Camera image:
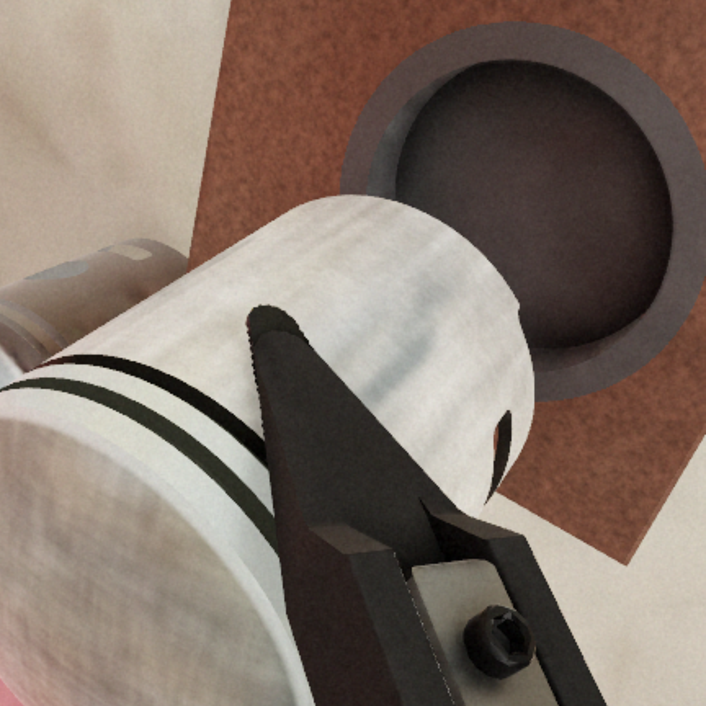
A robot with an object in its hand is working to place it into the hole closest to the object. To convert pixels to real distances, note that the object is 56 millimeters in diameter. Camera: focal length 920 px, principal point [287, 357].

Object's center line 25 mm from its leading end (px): [297, 432]
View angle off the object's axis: 39°
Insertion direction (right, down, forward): [0.55, -0.37, 0.74]
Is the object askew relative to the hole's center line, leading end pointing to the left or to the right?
Left
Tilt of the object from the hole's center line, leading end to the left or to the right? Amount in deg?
2° left
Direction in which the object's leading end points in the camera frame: [0.52, -0.44, 0.73]
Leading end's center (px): [374, 357]
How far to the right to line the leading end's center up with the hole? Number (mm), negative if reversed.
6.9
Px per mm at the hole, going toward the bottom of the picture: 5.2
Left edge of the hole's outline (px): [365, 199]
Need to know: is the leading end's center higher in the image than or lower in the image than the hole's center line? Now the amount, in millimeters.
14.3 mm lower
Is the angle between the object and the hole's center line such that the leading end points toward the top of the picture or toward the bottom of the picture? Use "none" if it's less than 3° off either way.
Up
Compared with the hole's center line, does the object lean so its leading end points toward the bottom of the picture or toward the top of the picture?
Up
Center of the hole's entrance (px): [504, 225]
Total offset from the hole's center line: 15.9 mm
